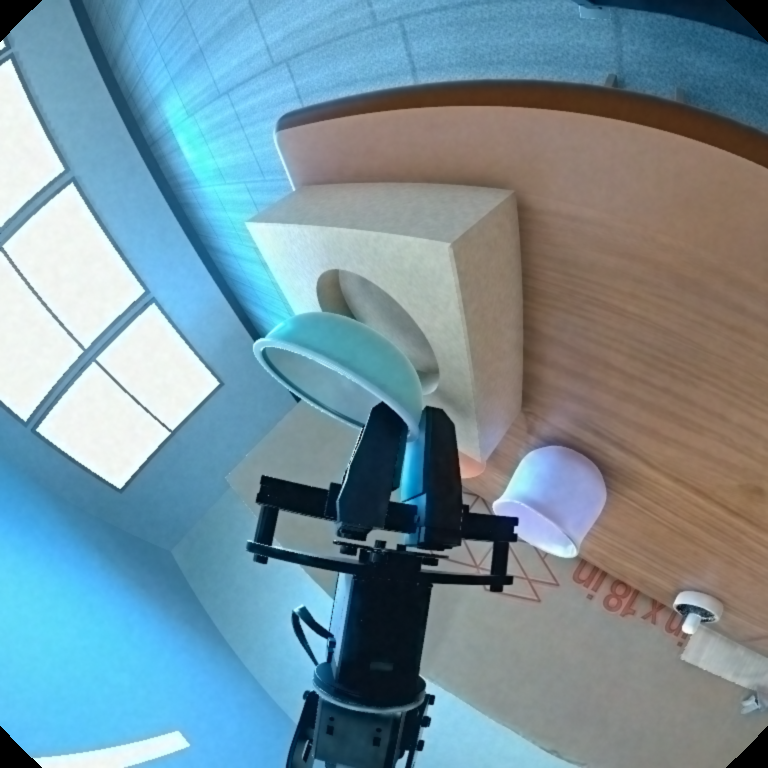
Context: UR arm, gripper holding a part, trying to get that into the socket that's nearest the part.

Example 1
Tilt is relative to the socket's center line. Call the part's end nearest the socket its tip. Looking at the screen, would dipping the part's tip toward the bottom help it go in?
Yes
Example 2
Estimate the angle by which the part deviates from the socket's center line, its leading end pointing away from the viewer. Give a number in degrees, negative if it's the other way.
2
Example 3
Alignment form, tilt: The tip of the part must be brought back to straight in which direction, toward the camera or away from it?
The tip must be brought back 2° toward the camera.
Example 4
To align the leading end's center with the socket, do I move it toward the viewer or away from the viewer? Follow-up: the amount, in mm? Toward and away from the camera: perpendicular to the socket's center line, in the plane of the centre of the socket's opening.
away, 3.5 mm
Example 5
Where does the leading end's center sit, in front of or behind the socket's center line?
in front
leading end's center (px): (361, 347)
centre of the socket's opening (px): (373, 336)
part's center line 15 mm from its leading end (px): (343, 378)
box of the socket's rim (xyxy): [316, 269, 439, 395]
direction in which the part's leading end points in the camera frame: [0.44, -0.84, 0.33]
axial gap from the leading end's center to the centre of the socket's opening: 8.6 mm
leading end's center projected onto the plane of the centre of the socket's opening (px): (375, 334)
